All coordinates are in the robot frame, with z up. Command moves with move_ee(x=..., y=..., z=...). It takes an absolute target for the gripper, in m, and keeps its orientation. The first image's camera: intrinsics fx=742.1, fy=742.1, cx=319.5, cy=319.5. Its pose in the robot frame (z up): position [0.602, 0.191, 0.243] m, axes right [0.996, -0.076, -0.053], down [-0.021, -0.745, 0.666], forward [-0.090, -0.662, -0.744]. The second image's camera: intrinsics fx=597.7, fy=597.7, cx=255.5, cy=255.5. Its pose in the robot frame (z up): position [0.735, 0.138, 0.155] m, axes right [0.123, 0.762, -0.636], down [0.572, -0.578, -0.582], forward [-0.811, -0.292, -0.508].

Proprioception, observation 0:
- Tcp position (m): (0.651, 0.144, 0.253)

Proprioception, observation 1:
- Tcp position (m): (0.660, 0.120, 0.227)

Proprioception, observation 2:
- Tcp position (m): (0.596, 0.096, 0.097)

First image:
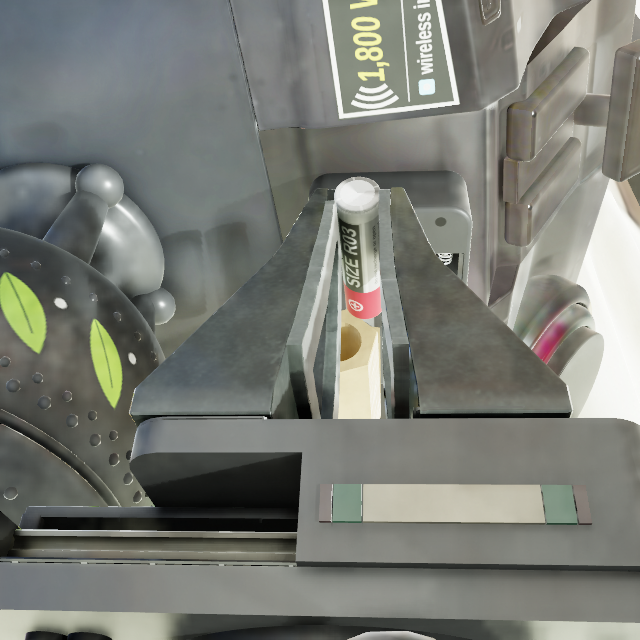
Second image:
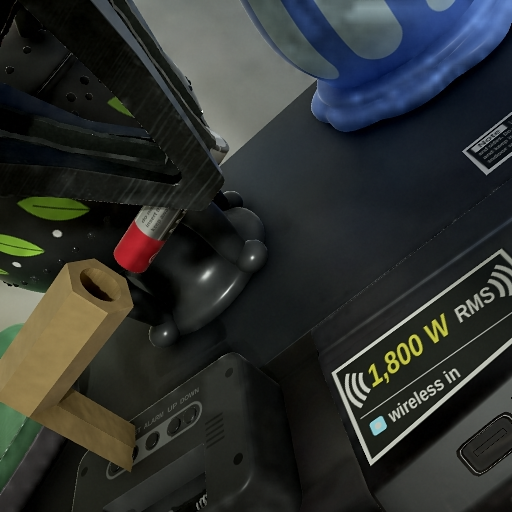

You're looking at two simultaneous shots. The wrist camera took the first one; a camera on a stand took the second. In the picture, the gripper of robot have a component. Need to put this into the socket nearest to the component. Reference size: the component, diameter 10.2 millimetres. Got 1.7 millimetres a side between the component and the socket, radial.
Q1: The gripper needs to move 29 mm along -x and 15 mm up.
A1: move_ee(x=0.567, y=0.096, z=0.112)

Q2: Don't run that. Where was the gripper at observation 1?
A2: (0.660, 0.120, 0.227)
